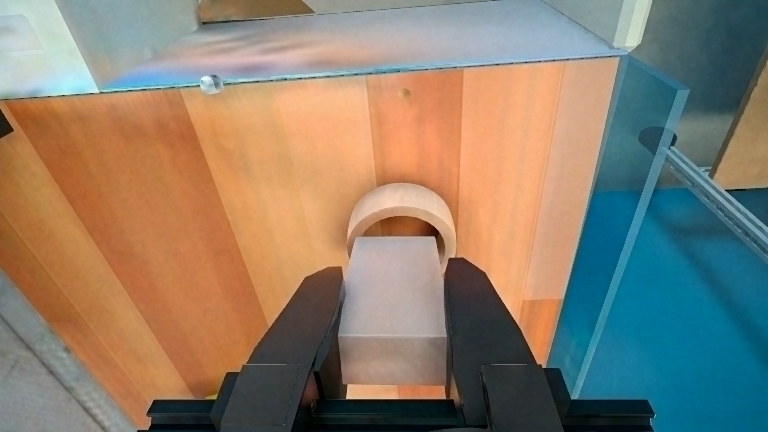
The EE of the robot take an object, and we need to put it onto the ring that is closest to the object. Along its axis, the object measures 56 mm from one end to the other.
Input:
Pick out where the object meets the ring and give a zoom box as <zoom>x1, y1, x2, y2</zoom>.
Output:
<zoom>240, 112, 560, 432</zoom>
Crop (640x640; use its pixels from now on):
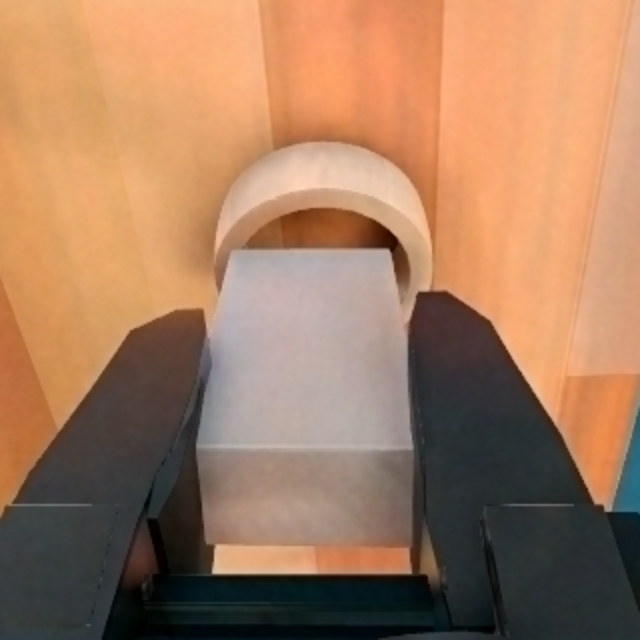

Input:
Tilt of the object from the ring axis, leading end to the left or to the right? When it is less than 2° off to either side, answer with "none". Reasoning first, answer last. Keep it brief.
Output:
Leading end at (311, 322)
50 mm back along its center line: (305, 514)
If it were straight, that would be at (312, 584)
The difference has a component of 5.1 px to the left
At about 7.66 px/mm, that's 5.1 / 7.66 = 0.7 mm
Its rear end leans asin(0.7 / 50) = 1° that way, so its leading end points to the right
Answer: none

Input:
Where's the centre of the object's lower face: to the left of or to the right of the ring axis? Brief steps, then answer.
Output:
Leading end at (311, 322), ring at (323, 277)
Gap along the axis ≈ 4.3 mm
Pushed straight on, it lands at (311, 305)
Its miss has a component of 12.1 px to the left
Scale that way ≈ 5.43 px/mm
Offset = 12.1 / 5.43 = 2.2 mm
Answer: left

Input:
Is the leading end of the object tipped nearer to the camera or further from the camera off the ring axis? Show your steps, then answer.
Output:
Leading end at (311, 322)
50 mm back along its center line: (305, 514)
If it were straight, that would be at (312, 584)
The difference has a component of 57.2 px nearer to the camera
At about 4.26 px/mm, that's 57.2 / 4.26 = 13.4 mm
Its rear end leans asin(13.4 / 50) = 16° that way, so its leading end points further from the camera
Answer: further

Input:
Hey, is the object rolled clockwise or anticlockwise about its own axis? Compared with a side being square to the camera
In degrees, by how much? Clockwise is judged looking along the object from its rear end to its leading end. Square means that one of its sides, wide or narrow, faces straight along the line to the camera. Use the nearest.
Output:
anticlockwise, 2°

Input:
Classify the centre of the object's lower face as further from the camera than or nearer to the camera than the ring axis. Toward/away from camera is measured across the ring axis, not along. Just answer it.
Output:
further

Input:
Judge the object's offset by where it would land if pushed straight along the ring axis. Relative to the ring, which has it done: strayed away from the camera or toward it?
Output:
away
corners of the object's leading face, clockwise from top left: (231, 247), (390, 247), (386, 391), (238, 390)
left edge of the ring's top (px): (213, 278)
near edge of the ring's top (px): (322, 187)
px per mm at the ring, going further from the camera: 4.1
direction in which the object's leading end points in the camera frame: [0.04, -0.36, 0.93]
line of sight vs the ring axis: 41°
